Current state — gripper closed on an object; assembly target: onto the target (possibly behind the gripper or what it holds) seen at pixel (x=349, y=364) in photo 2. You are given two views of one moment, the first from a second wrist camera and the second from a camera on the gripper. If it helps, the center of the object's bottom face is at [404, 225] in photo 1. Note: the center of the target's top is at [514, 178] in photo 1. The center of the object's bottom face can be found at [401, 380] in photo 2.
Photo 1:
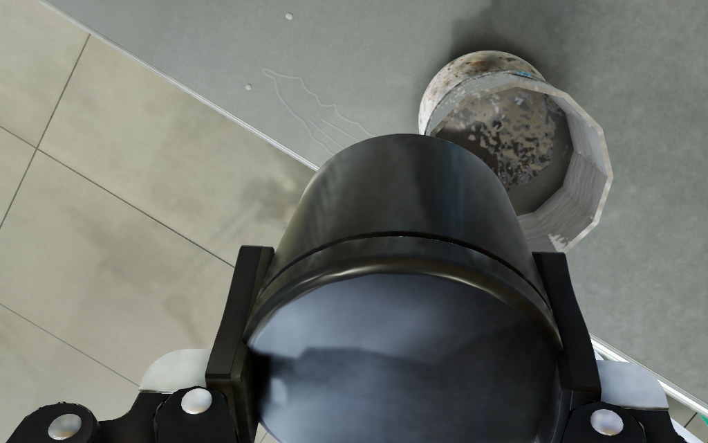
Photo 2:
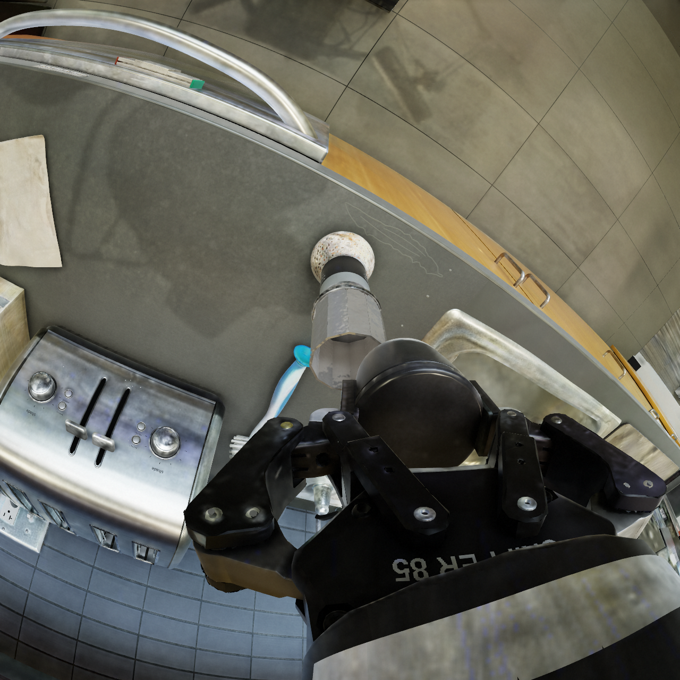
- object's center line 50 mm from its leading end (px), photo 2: [417, 431]
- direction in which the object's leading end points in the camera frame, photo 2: [0.03, -0.32, 0.95]
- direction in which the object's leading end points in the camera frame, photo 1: [0.06, -0.58, 0.82]

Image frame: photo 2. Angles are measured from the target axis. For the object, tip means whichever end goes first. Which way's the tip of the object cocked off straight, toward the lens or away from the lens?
Away

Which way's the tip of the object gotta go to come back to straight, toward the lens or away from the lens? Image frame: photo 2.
Toward

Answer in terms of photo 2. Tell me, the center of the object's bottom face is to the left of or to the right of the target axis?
right
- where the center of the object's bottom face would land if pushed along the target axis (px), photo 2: [396, 353]
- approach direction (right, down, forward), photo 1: [0.11, -0.25, 0.96]
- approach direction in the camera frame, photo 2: [-0.02, -0.63, 0.77]
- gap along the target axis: 22.2 mm

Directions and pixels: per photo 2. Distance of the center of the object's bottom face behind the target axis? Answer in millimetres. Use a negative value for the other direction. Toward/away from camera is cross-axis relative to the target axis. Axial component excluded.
-3.3
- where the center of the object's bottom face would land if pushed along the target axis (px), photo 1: [407, 204]
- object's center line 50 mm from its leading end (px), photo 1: [403, 384]
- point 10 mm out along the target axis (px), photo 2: [350, 375]

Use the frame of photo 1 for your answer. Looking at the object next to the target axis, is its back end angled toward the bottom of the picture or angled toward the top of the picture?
down

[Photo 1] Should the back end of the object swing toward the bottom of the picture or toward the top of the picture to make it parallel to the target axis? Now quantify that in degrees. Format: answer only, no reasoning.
up, 21 deg
